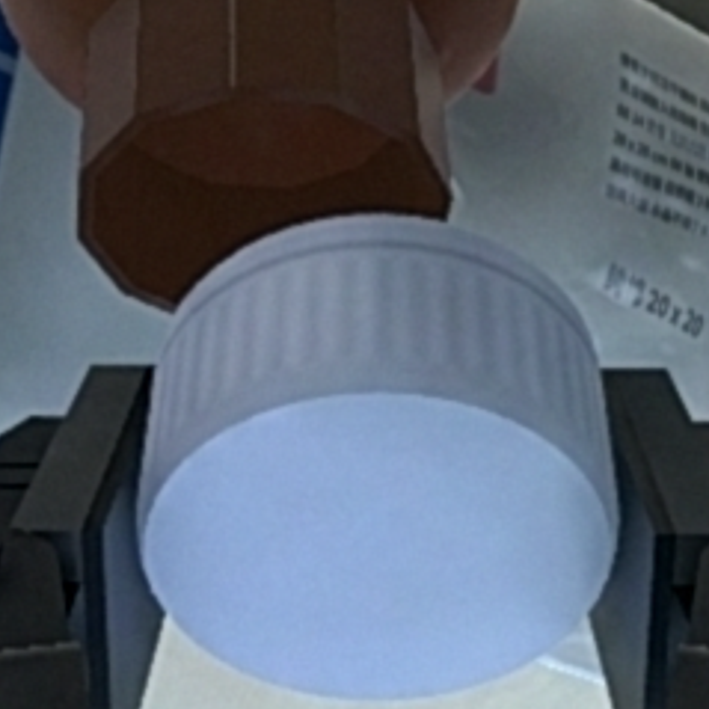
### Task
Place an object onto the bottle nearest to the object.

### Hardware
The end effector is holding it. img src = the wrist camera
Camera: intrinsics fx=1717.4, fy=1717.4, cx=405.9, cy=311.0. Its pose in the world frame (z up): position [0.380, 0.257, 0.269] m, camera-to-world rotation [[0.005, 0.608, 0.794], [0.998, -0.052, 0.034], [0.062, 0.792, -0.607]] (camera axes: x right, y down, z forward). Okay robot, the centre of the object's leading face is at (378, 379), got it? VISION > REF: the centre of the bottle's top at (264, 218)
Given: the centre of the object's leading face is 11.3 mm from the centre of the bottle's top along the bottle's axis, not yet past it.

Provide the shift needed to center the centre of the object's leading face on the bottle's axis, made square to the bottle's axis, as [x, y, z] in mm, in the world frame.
[-9.3, -9.2, 0.0]

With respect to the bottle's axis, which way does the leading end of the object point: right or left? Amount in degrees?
Right, 3°

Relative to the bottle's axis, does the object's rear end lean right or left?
Left

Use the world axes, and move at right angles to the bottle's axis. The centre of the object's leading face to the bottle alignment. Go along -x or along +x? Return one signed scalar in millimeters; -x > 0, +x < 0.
+9.3

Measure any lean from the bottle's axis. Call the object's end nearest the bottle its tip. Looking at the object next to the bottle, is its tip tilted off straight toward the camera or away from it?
Its tip is tilted off away from the camera.

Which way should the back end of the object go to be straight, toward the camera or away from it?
Away from the camera, by 11°.

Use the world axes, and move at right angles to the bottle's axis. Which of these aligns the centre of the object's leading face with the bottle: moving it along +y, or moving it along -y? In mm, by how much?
-y, 9.2 mm

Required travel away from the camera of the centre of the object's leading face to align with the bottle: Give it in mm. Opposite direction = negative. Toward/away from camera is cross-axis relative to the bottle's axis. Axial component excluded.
-9.1

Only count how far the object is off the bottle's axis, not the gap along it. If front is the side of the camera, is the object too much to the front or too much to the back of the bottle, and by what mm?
Too much to the back, 9.1 mm.

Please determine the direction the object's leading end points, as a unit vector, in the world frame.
[0.20, 0.05, -0.98]

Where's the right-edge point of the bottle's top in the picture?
(452, 211)

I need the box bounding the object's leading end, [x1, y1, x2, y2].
[158, 206, 597, 525]

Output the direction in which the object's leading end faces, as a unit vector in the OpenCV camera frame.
[-0.01, -0.66, 0.75]

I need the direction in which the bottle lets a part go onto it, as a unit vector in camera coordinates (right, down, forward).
[-0.06, -0.79, 0.61]

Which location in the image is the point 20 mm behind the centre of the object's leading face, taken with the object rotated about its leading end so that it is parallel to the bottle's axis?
(391, 580)

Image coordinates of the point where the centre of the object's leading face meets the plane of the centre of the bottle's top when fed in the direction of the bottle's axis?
(371, 279)

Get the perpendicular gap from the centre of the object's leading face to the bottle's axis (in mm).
13.1 mm
